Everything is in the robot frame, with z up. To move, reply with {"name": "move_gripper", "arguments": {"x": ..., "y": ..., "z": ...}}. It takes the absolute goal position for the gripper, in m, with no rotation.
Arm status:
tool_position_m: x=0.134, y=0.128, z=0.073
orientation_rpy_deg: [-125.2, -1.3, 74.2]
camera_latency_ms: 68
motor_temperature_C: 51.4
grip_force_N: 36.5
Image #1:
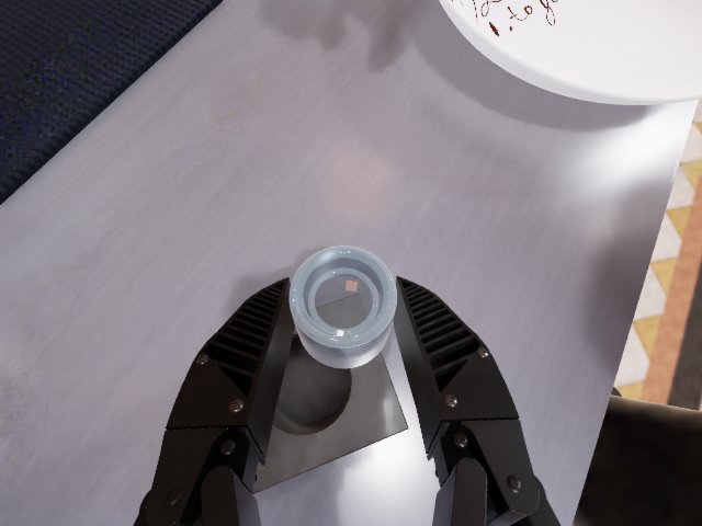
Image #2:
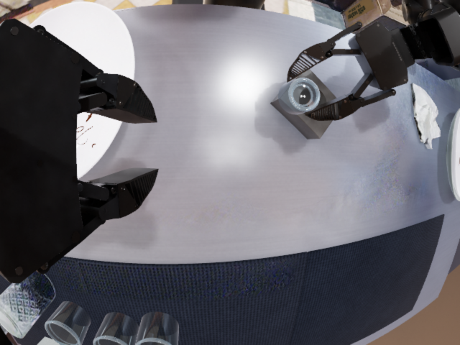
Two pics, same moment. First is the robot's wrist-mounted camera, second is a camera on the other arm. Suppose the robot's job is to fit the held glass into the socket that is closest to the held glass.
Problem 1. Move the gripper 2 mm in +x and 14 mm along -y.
{"name": "move_gripper", "arguments": {"x": 0.136, "y": 0.114, "z": 0.073}}
